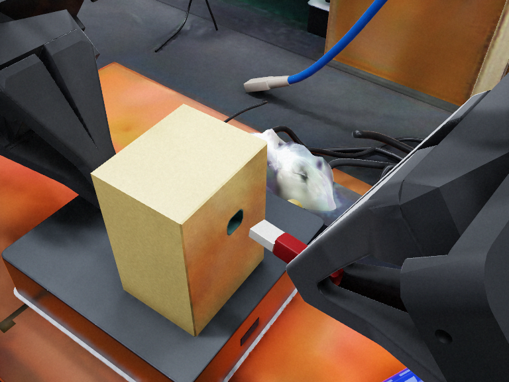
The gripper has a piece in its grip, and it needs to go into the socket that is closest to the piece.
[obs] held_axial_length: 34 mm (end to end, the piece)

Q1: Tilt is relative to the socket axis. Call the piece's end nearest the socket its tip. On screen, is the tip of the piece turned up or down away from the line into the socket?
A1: up
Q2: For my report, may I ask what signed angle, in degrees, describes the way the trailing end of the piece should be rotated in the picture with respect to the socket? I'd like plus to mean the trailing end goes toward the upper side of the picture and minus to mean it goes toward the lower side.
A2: +5°
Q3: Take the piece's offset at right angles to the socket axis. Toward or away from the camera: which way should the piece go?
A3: Away from the camera
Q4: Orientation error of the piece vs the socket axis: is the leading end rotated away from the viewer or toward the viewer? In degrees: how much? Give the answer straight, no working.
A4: away, 3°
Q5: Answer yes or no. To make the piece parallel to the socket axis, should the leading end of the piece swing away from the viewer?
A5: no
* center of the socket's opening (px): (235, 222)
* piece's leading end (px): (256, 227)
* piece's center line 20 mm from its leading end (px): (302, 258)
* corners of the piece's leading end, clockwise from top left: (249, 228), (264, 218), (262, 226), (248, 236)
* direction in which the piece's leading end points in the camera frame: [-0.76, -0.47, 0.45]
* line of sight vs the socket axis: 66°
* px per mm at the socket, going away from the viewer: 1.1
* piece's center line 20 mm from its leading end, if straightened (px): (306, 254)
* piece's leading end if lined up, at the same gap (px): (256, 233)
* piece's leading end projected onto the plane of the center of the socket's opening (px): (234, 215)
